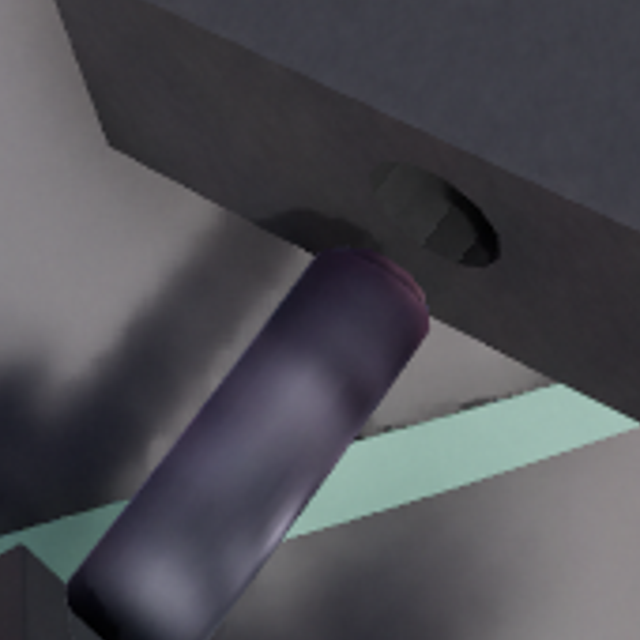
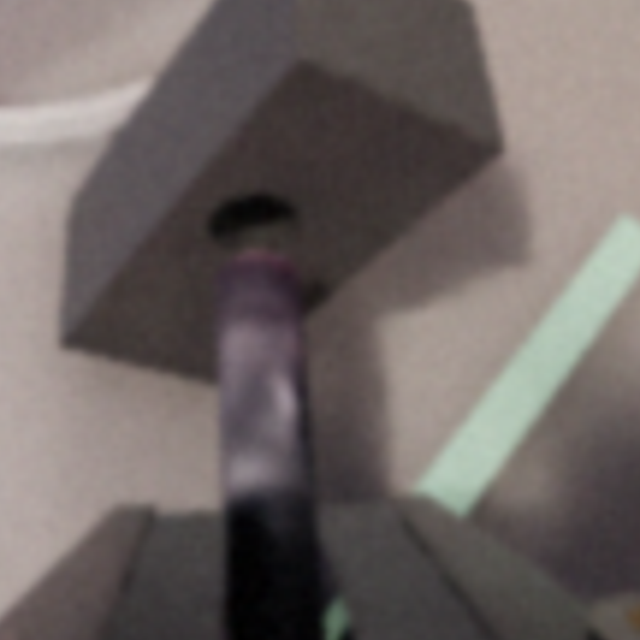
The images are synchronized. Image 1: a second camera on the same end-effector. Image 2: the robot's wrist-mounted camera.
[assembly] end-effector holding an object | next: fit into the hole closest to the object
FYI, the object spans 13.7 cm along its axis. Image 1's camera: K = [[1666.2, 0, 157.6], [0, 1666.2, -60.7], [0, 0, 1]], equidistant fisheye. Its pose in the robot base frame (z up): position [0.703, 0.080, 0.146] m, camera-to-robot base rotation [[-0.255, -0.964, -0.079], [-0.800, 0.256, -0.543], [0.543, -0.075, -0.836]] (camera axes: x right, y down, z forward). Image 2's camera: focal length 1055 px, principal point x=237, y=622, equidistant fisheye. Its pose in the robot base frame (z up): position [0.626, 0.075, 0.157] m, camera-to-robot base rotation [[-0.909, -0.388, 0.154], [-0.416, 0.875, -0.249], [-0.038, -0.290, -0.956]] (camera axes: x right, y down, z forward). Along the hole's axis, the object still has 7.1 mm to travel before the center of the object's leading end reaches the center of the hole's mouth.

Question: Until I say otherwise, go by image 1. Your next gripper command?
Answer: It's lined up and straight, so guide it straight in.
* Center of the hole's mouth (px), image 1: x=434, y=215
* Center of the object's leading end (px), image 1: x=385, y=278
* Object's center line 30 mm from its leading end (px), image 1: x=162, y=572
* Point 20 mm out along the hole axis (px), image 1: x=293, y=400
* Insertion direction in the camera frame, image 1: [0.61, -0.65, 0.46]
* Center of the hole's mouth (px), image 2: x=255, y=225
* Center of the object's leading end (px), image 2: x=257, y=268
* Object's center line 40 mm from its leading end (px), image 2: x=269, y=554
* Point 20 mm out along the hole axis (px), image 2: x=260, y=351
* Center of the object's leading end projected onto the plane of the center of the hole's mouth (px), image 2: x=256, y=226
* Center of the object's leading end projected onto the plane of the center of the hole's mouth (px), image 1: x=432, y=215
